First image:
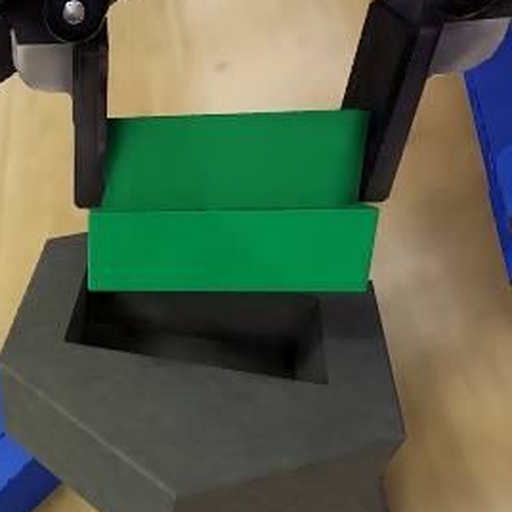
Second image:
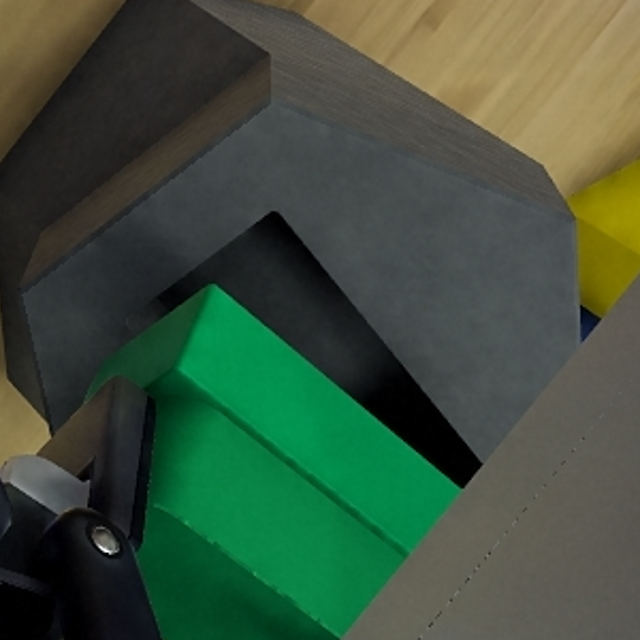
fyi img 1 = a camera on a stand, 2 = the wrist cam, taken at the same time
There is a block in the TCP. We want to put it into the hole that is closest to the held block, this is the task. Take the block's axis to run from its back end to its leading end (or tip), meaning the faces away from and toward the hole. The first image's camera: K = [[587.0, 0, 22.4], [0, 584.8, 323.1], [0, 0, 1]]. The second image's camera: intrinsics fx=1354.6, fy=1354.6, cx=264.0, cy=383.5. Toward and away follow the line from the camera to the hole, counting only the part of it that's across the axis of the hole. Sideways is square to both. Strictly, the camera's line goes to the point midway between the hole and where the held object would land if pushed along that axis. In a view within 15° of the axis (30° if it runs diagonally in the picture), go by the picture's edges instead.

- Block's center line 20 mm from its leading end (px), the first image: [218, 196]
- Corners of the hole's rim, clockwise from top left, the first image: [87, 264], [318, 296], [329, 386], [63, 341]

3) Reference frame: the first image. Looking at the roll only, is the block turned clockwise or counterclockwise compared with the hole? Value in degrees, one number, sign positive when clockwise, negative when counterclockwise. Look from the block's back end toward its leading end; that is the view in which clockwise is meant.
-8
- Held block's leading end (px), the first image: [212, 275]
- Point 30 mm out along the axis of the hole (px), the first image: [214, 227]

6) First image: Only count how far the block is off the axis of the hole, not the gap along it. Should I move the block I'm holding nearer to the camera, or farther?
I should move it nearer.

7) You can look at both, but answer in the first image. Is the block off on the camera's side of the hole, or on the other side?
the other side

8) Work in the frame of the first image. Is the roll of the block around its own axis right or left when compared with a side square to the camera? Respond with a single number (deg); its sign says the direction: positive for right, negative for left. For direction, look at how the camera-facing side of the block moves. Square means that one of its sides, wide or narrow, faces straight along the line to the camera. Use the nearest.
10
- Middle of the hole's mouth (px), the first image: [194, 318]
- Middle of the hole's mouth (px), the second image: [312, 401]
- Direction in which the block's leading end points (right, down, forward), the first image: [0.04, 0.94, 0.33]
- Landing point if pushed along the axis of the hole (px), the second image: [292, 400]
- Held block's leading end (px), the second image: [294, 436]
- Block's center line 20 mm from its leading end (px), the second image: [264, 527]
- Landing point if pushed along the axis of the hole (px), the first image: [203, 312]

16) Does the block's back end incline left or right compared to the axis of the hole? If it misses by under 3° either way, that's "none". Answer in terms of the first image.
Left

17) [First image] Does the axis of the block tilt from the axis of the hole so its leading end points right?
Yes

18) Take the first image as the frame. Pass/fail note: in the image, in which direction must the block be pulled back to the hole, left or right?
Left

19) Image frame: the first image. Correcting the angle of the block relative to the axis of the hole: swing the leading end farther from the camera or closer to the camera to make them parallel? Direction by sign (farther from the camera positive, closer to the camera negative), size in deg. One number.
24
